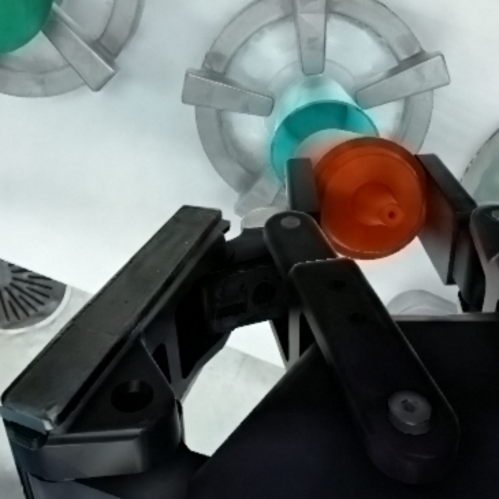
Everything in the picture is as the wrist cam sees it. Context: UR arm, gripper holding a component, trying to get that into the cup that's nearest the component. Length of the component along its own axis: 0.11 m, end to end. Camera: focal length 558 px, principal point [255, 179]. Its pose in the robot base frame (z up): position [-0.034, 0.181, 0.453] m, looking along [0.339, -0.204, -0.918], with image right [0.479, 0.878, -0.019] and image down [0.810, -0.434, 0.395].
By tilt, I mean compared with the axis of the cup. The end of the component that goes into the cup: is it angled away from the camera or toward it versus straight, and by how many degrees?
Away from the camera, 13°
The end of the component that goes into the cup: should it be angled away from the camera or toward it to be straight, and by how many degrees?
Toward the camera, 13°
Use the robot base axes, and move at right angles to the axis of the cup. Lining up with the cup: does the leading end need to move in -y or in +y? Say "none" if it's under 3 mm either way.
none
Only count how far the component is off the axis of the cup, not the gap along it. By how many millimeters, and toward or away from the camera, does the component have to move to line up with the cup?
5.6 mm toward the camera.
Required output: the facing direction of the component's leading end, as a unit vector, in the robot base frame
[0.21, -0.09, -0.97]
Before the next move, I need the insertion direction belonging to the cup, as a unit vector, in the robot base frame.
[0.00, 0.00, -1.00]
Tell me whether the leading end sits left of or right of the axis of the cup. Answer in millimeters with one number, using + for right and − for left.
0.6
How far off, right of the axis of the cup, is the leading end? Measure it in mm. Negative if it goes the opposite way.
0.6
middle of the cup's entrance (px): [325, 154]
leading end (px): [331, 169]
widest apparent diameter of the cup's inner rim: 107 px
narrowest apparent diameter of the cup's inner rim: 97 px
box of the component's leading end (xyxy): [291, 128, 372, 208]
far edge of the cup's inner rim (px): [338, 200]
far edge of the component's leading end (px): [342, 207]
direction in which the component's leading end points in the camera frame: [0.04, -0.17, 0.98]
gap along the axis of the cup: 4.7 mm
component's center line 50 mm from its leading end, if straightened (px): [346, 223]
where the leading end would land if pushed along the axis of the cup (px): [330, 165]
